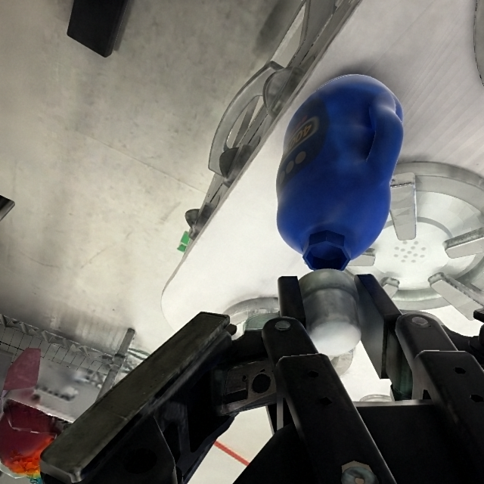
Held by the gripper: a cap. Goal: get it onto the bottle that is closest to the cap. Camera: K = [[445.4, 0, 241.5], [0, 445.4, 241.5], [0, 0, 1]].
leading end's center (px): (323, 291)
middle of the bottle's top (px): (326, 258)
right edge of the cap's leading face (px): (355, 290)
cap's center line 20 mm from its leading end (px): (332, 331)
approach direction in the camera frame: [0.19, -0.69, 0.69]
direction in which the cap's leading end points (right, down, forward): [-0.01, -0.59, 0.81]
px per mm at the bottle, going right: 2.5
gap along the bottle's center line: 18 mm
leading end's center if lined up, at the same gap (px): (323, 291)
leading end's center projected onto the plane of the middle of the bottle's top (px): (326, 258)
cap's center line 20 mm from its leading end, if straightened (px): (320, 335)
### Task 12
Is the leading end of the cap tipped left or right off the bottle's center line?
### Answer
left
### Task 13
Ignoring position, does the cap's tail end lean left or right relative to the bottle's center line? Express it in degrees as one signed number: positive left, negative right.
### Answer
-12
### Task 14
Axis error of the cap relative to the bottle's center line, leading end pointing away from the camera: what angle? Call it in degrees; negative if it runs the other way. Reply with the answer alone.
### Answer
8
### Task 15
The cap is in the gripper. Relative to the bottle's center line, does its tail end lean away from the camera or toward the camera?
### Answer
toward
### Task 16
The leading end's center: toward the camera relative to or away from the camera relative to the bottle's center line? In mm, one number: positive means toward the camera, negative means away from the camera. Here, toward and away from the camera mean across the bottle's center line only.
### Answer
0
